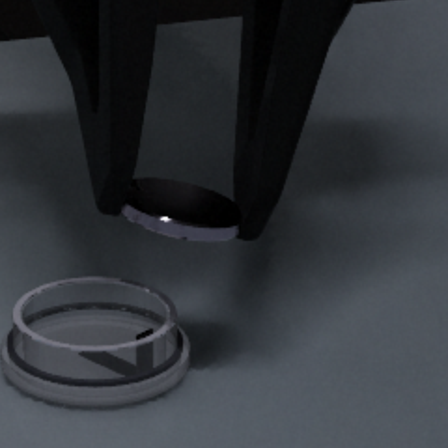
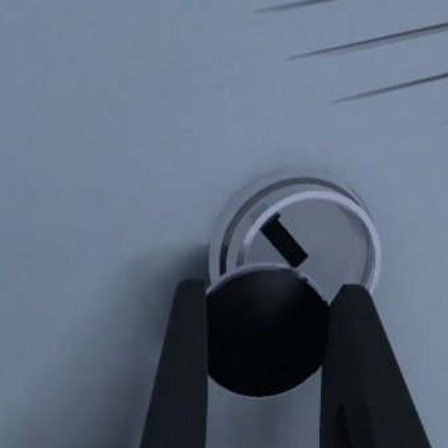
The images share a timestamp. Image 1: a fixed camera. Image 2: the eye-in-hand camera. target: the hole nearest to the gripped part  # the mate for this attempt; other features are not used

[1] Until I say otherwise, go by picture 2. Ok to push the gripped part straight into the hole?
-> Not yet. Tilt the gripped part's tail end 12.3° right and 2.7° up in the image, pivoting on its leading end. Move the gripped part 13.2 mm right and 3.0 mm up in the image. Then slide it straight in.
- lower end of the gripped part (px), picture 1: (176, 220)
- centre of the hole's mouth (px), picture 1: (94, 312)
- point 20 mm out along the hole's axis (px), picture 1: (93, 193)
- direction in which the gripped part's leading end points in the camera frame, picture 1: [-0.18, 0.92, 0.34]
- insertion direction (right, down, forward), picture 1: [0.03, 0.91, 0.41]
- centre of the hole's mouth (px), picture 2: (310, 267)
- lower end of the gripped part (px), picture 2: (261, 325)
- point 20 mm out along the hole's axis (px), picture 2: (363, 307)
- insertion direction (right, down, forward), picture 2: [-0.38, -0.16, 0.91]
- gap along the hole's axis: 13.6 mm
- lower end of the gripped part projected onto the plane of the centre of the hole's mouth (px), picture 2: (233, 295)
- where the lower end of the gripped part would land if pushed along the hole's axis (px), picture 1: (175, 299)
